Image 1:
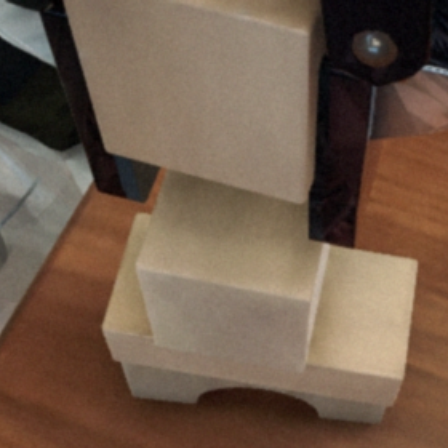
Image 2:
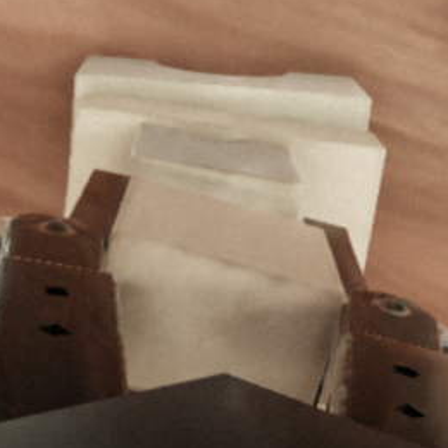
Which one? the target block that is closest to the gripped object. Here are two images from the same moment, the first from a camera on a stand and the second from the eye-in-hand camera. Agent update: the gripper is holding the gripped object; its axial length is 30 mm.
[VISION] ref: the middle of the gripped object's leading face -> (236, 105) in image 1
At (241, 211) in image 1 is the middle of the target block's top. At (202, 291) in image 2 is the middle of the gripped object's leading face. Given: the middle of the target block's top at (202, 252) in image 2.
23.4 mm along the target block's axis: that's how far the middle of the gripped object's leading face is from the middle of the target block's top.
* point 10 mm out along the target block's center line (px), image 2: (203, 272)
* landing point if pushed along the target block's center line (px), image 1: (240, 203)
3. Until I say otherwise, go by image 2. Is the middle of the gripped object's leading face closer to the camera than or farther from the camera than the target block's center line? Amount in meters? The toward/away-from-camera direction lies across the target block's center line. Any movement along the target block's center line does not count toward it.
0.0015 m closer
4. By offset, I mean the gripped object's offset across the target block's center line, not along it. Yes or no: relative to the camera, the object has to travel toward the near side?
No
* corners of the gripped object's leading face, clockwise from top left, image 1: (176, 14), (359, 61), (304, 207), (103, 153)
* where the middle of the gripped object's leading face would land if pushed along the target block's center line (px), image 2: (200, 244)
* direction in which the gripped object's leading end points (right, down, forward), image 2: [0.00, -0.20, 0.98]
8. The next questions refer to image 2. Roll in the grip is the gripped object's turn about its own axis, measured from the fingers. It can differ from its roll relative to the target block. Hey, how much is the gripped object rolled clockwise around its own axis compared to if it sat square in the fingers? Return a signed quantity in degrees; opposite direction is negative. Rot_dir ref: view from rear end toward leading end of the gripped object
+3
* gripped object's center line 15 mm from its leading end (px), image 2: (200, 328)
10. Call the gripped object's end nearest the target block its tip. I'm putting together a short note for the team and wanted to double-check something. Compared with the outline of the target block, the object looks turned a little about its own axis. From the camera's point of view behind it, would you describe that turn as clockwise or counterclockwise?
Clockwise
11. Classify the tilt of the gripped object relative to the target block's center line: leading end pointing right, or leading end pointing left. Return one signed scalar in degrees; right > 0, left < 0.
+1
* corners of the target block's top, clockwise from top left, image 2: (129, 154), (305, 183), (273, 347), (102, 320)
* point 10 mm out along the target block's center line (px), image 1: (240, 173)
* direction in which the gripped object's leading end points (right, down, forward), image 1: [-0.06, 0.43, 0.90]
